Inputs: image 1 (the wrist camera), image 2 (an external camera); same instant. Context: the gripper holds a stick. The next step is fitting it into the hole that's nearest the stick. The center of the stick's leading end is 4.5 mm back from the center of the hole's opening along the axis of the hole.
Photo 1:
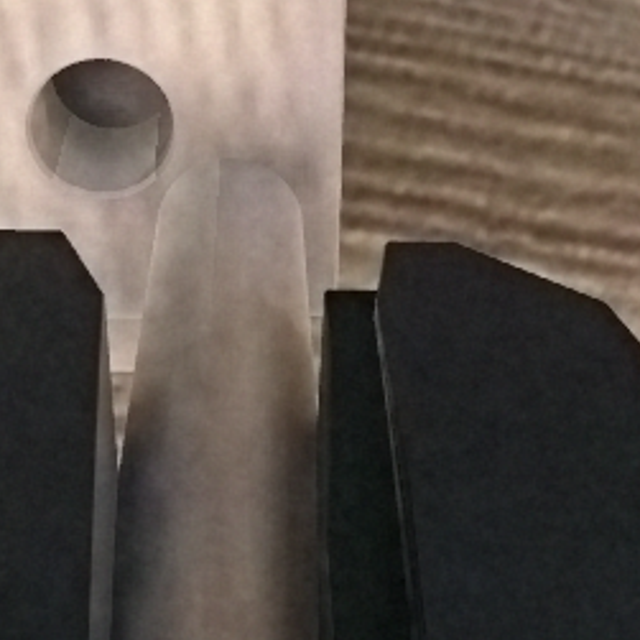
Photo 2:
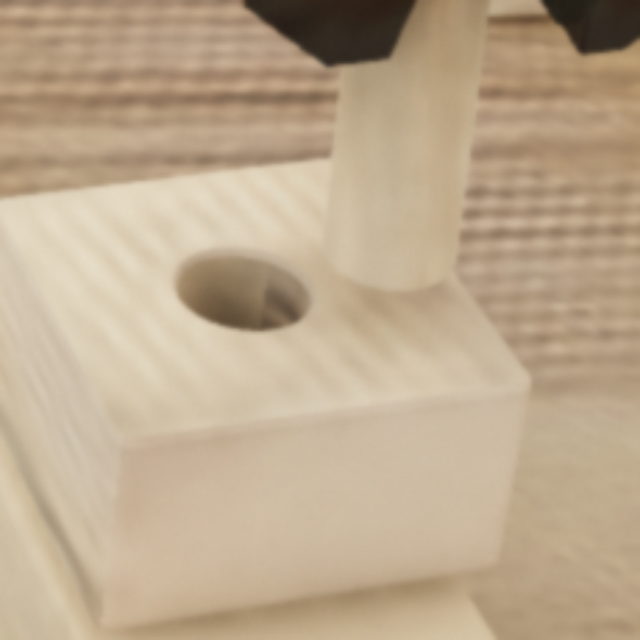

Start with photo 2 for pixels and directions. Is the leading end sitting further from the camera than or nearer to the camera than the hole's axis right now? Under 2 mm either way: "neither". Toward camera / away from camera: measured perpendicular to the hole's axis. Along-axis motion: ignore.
neither

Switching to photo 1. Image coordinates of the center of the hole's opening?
(100, 131)

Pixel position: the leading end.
(230, 222)

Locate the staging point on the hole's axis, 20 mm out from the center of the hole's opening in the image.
(71, 271)

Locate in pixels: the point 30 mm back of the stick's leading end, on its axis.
(219, 506)

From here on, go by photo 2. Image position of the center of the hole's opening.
(244, 285)

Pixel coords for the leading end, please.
(388, 255)

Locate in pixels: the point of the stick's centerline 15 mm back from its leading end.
(410, 70)

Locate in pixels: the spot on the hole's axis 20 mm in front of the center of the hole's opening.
(275, 41)

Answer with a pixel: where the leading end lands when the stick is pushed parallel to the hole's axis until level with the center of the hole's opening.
(380, 308)

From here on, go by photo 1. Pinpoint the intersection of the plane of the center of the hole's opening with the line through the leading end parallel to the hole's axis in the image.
(229, 194)
